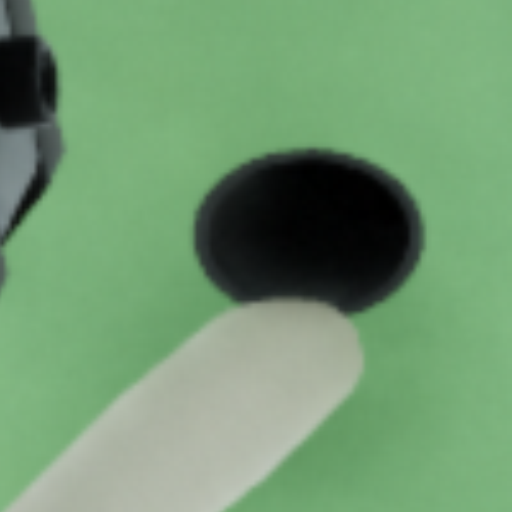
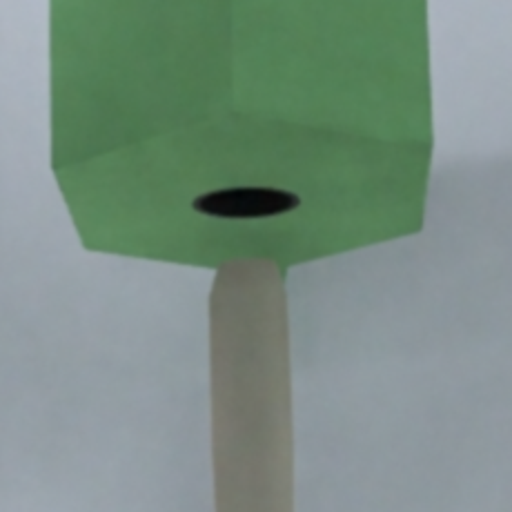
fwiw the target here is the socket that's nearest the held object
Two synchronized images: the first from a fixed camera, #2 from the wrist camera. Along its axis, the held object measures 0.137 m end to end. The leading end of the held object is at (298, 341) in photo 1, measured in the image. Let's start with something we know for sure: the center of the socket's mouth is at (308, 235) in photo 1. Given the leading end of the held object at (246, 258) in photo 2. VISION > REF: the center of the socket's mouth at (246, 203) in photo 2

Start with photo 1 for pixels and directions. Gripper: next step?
Shift the held object 0.8 mm to the left and 5.6 mm toward the top of the picture. Then slide it straight in.
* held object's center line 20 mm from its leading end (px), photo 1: (223, 410)
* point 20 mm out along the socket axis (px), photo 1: (232, 304)
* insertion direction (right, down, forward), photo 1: [0.23, -0.21, 0.95]
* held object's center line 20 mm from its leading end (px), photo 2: (251, 390)
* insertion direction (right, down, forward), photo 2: [-0.02, -0.99, 0.15]
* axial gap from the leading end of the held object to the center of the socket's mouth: 6.1 mm
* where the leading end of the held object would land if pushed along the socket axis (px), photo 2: (245, 218)
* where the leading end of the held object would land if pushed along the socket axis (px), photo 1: (321, 320)
